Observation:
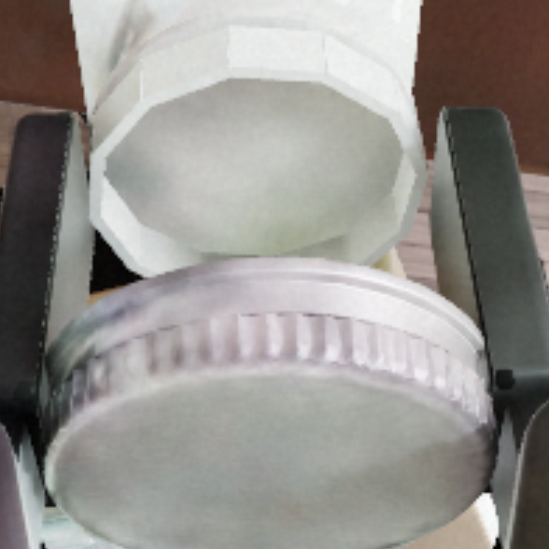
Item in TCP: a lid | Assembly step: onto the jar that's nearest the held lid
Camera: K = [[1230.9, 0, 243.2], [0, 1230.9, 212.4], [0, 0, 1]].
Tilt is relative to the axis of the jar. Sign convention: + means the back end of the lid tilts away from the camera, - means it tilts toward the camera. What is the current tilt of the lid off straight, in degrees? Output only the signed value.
+4

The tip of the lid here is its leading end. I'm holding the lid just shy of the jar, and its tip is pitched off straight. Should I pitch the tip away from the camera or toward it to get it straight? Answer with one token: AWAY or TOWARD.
AWAY

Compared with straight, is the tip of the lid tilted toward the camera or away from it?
The tip is tilted 4° toward the camera.
